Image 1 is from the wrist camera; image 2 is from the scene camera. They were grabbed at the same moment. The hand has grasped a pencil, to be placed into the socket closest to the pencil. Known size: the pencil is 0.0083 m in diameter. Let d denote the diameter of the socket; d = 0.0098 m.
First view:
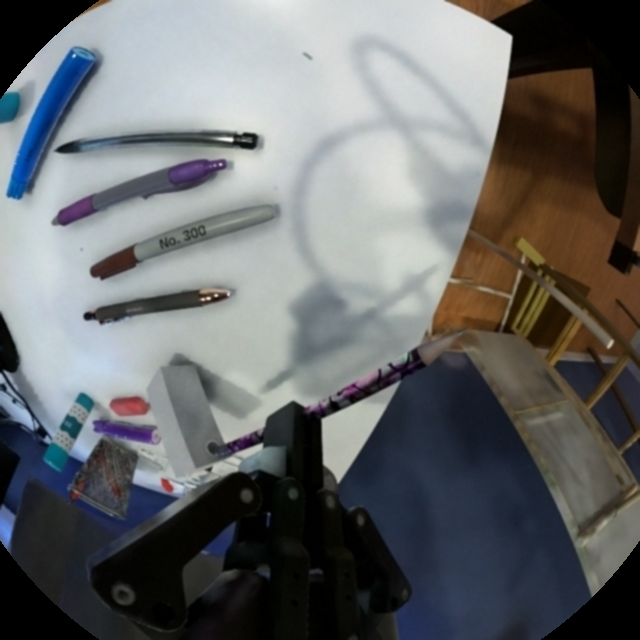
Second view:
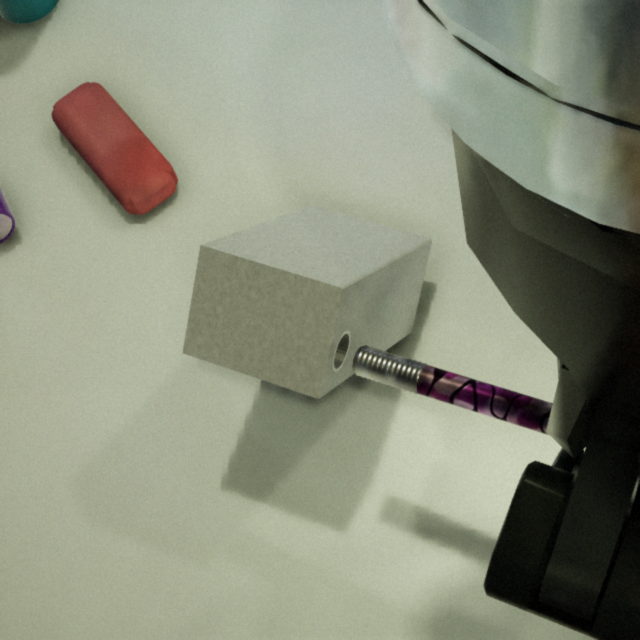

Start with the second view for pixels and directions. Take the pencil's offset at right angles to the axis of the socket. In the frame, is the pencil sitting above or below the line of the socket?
Below
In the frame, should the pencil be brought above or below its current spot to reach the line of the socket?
Above
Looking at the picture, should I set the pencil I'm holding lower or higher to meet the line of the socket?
higher
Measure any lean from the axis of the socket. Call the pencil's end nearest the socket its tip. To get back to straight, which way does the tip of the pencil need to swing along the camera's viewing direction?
Toward the camera
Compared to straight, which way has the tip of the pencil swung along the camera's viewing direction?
Away from the camera
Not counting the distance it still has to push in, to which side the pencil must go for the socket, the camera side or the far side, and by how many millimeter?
To the far side, 5.0 mm.
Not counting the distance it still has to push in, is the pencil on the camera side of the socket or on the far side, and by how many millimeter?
On the camera side, 5.0 mm.
